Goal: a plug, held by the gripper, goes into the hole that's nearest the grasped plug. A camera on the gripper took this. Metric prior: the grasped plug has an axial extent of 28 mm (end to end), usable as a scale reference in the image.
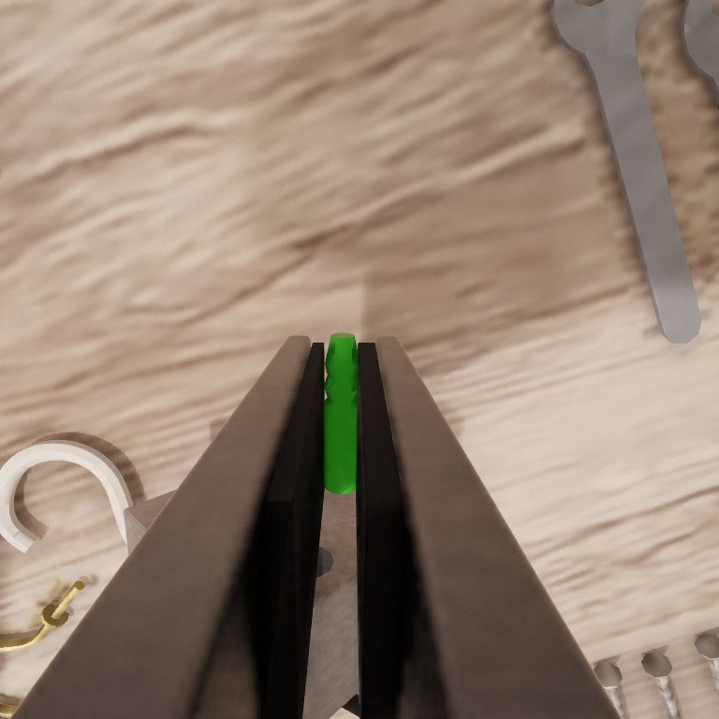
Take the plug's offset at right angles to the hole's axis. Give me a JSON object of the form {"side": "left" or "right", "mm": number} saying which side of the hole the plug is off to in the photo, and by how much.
{"side": "right", "mm": 6.1}

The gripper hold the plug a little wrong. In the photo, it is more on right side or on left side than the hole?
Right side

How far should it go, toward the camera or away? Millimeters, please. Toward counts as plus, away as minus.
+6.1 mm
